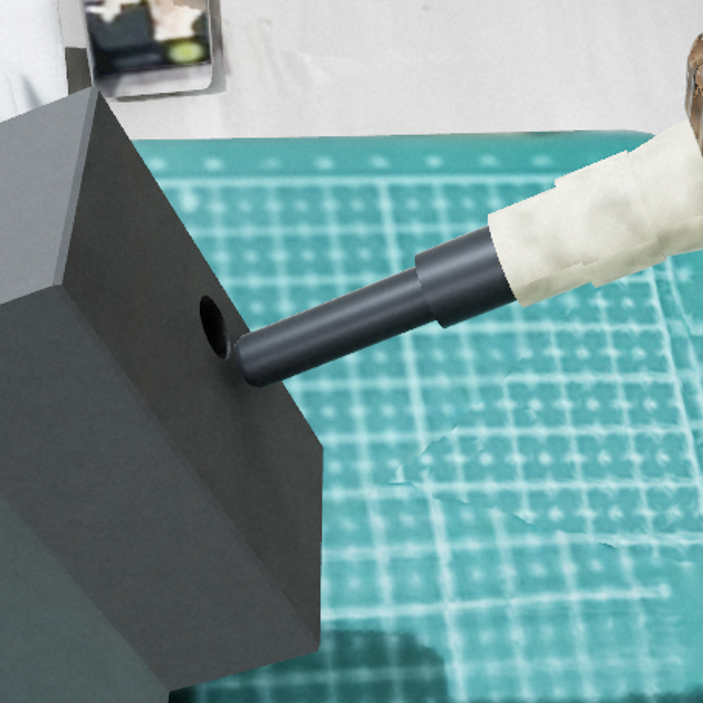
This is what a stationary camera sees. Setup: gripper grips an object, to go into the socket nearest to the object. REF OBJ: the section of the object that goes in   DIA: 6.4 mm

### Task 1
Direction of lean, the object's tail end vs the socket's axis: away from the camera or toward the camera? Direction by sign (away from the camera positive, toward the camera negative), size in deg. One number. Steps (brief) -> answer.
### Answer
Leading end at (244, 365)
30 mm back along its center line: (489, 268)
If it were straight, that would be at (493, 283)
The difference has a component of 1.8 px away from the camera
At about 1.59 px/mm, that's 1.8 / 1.59 = 1.1 mm
Its tail end leans asin(1.1 / 30) = 2° that way, so its leading end points toward the camera
So: 2
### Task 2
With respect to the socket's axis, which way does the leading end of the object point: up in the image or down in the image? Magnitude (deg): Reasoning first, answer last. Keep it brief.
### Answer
Leading end at (244, 365)
30 mm back along its center line: (489, 268)
If it were straight, that would be at (493, 283)
The difference has a component of 15.4 px up in the image
At about 9.24 px/mm, that's 15.4 / 9.24 = 1.7 mm
Its tail end leans asin(1.7 / 30) = 3° that way, so its leading end points down in the image
So: Down, 3 deg
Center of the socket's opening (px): (215, 327)
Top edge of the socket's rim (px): (204, 295)
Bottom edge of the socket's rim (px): (226, 359)
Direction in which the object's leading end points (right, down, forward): [-0.91, 0.33, 0.26]
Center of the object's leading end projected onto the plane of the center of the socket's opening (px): (231, 369)
